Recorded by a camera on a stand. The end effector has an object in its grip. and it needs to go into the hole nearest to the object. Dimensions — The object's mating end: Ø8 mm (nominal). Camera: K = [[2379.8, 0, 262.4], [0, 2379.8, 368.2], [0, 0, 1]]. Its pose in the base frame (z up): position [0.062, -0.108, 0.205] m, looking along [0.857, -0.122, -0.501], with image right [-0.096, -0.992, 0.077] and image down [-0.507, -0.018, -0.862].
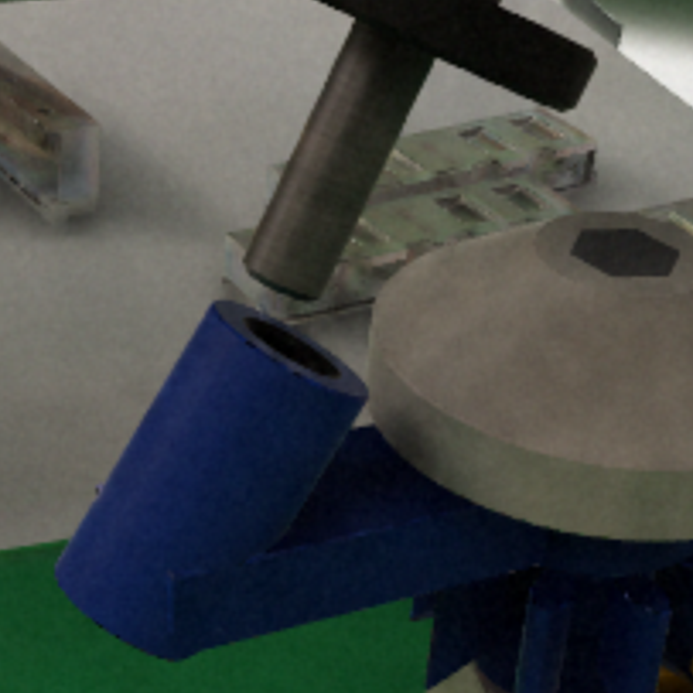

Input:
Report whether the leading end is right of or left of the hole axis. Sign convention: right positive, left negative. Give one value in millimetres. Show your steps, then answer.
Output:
Leading end at (278, 286), hole at (291, 348)
Gap along the axis ≈ 5.1 mm
Pushed straight in, it lands at (250, 334)
Its miss has a component of 42.8 px left
Scale that way ≈ 10.92 px/mm
Offset = 42.8 / 10.92 = 3.9 mm
So: -3.9

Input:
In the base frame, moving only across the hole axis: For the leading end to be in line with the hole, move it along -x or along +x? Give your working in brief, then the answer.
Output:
Move right ≈ 3.9 mm, along [-0.33, -0.87, -0.36]
Move farther from the camera ≈ 3.2 mm, along [0.92, -0.23, -0.30]
x: 3.9 × -0.33 + 3.2 × 0.92 = 1.7 mm
So: +x

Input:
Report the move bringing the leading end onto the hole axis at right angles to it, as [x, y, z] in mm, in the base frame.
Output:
[1.7, -4.1, -2.4]

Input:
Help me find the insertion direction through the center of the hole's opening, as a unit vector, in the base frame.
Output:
[-0.18, 0.44, -0.88]

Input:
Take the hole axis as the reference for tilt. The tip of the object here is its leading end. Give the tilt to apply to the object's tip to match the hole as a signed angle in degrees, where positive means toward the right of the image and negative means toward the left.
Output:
-5°

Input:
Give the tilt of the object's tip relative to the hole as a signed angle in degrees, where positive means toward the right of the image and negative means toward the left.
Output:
+5°

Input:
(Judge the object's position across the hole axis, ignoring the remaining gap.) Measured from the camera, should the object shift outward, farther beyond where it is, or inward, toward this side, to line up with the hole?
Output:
Outward

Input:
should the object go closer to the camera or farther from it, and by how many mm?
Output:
farther from the camera, 3.2 mm

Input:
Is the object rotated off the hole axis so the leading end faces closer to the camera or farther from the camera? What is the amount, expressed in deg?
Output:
closer, 3°
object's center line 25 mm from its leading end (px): (397, 33)
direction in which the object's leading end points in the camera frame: [-0.42, 0.89, 0.18]
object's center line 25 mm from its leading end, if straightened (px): (416, 44)
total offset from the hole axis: 5.1 mm
